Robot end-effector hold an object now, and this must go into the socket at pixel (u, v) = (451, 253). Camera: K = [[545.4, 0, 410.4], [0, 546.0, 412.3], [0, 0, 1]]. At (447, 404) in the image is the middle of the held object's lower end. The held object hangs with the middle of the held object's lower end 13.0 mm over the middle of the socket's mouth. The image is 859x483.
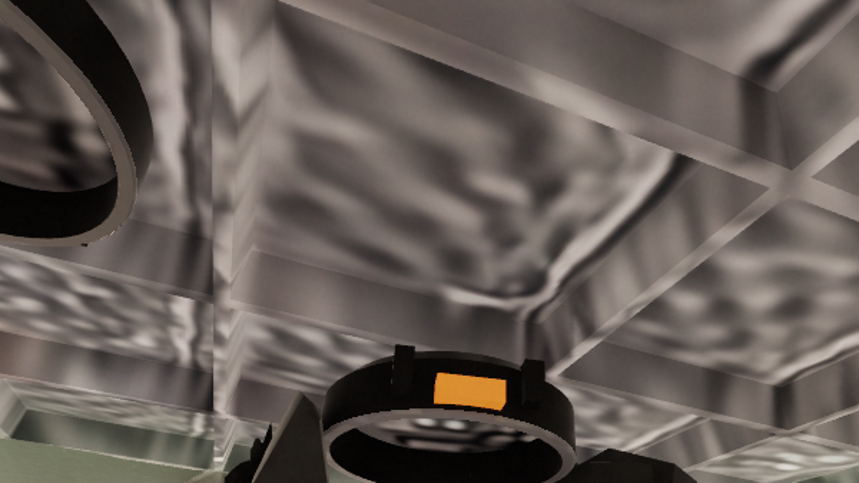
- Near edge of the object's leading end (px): (450, 346)
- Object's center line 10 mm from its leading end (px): (444, 453)
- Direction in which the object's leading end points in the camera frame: [0.07, -0.91, 0.40]
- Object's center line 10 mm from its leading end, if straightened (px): (444, 452)
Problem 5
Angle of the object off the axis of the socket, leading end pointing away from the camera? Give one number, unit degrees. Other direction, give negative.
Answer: -0.8
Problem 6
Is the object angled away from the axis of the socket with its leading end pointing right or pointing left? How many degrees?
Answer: 0.5° right
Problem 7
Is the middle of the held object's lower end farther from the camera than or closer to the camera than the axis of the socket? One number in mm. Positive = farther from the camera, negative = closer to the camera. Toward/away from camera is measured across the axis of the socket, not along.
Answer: 28.0
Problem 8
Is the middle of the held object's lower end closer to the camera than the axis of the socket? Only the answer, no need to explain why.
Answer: No
